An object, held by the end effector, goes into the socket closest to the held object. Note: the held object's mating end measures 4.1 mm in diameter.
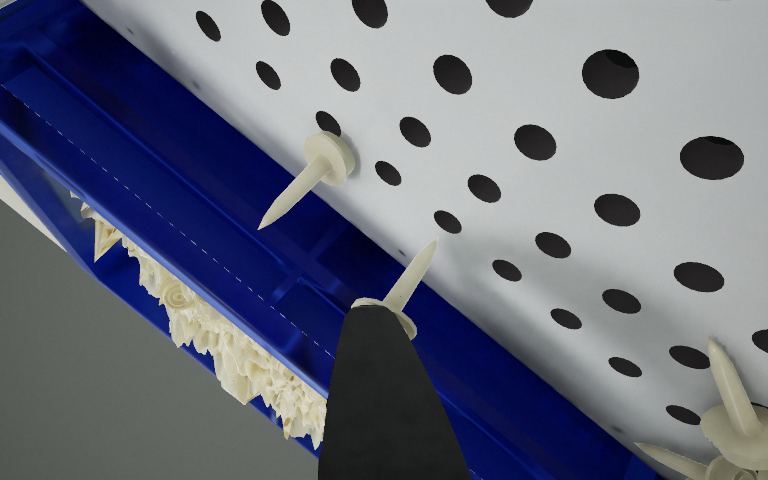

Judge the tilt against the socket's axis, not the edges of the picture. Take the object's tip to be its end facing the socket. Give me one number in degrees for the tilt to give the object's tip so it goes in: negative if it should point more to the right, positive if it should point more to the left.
-2°
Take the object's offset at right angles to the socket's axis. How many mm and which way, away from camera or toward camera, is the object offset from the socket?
1.5 mm toward the camera.
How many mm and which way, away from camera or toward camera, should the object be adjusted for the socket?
1.5 mm away from the camera.
